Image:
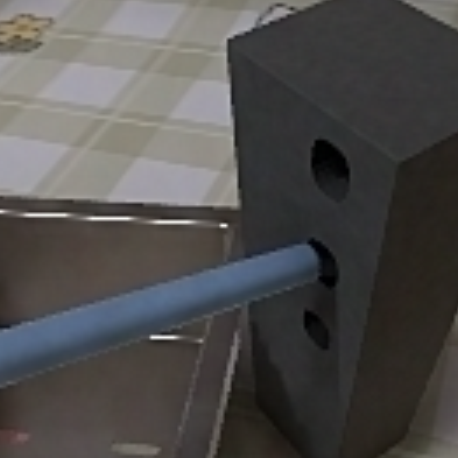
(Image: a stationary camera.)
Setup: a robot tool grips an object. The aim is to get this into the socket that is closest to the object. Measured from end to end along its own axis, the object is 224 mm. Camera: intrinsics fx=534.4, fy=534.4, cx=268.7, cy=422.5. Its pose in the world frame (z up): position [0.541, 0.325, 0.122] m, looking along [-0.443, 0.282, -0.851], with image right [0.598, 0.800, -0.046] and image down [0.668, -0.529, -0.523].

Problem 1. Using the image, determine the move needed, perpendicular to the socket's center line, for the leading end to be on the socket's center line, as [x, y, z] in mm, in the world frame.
[-0.2, 0.0, -1.8]
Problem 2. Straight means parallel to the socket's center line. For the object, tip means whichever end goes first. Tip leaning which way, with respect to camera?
Toward the camera.
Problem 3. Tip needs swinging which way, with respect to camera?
Away from the camera.
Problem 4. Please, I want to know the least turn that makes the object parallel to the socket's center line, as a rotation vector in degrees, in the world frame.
[5, 0, 10]
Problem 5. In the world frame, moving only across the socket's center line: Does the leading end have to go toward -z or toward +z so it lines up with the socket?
-z
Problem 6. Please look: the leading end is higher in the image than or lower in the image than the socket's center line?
higher
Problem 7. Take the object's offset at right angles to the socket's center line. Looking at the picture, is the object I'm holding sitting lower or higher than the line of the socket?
higher
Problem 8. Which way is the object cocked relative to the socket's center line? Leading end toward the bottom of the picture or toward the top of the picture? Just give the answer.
down
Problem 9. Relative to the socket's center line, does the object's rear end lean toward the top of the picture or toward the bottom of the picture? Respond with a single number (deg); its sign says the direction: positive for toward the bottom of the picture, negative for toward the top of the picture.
-11
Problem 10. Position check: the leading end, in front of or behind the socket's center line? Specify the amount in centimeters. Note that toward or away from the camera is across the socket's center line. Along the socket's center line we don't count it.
in front, 0.15 cm
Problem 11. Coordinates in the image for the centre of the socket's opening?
(322, 264)
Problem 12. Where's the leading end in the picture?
(314, 260)
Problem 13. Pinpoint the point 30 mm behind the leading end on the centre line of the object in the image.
(110, 324)
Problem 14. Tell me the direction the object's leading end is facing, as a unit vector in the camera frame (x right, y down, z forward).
[0.89, -0.36, 0.28]
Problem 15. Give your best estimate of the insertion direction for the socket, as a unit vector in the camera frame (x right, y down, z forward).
[0.80, -0.53, 0.28]
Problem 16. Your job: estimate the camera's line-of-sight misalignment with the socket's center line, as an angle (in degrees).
60°
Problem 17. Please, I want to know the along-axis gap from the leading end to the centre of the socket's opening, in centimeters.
0.16 cm
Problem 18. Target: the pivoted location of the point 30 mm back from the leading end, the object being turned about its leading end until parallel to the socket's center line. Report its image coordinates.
(132, 364)
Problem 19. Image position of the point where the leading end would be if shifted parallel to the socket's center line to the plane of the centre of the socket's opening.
(323, 255)
